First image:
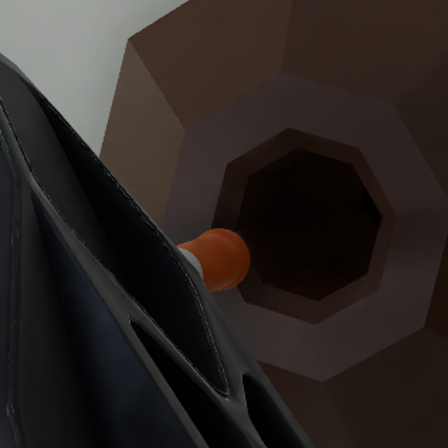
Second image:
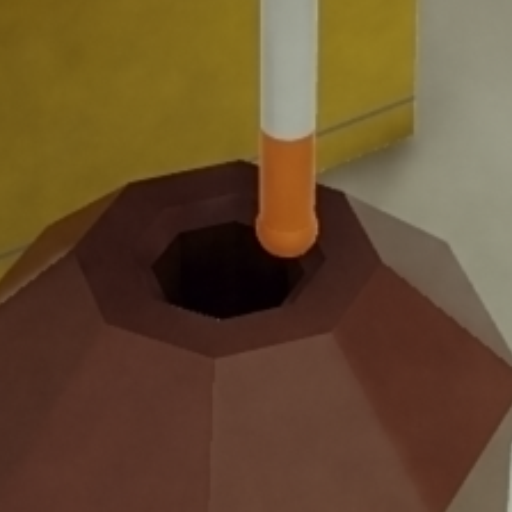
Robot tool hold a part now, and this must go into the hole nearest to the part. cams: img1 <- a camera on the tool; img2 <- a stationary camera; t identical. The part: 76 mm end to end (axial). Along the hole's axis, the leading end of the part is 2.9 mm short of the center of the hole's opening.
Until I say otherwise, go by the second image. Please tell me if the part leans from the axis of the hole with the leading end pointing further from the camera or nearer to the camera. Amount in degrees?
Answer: 1° nearer
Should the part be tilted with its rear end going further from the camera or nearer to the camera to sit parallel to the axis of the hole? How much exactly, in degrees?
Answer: 1° nearer
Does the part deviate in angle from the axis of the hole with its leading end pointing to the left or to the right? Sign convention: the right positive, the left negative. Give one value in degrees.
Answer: -1
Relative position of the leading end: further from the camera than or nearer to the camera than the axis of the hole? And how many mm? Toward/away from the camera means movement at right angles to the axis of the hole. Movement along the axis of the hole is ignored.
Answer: 3.0 mm nearer
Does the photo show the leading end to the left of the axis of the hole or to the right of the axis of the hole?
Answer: Right
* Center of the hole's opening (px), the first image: [301, 225]
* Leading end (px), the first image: [229, 255]
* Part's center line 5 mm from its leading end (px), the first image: [208, 263]
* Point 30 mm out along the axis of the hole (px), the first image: [166, 261]
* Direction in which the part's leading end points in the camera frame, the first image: [0.39, 0.02, 0.92]
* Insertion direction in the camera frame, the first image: [0.40, 0.05, 0.91]
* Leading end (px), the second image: [286, 250]
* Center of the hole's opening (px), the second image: [227, 255]
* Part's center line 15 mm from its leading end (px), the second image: [288, 90]
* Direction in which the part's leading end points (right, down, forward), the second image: [-0.09, 0.73, 0.67]
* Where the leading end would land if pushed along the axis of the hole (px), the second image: [287, 279]
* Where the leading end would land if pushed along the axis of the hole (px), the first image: [241, 252]
